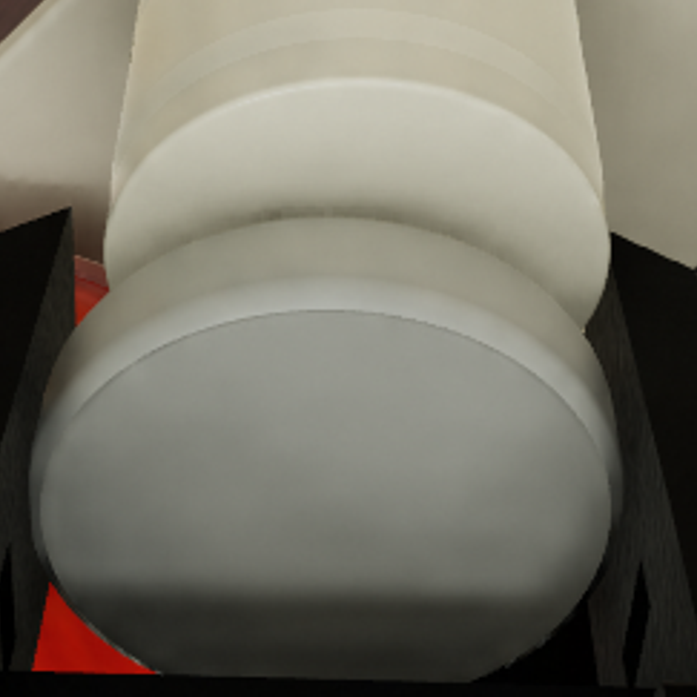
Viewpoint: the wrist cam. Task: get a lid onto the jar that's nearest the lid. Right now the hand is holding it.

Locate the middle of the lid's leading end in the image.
(329, 438)
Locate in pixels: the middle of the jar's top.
(357, 272)
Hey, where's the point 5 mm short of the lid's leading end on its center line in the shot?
(327, 487)
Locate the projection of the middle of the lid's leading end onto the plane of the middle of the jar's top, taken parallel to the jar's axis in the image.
(330, 377)
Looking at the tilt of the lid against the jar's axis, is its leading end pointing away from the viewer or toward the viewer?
Away
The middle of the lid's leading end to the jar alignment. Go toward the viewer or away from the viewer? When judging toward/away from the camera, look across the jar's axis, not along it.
Toward
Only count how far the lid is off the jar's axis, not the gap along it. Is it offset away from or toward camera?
Away
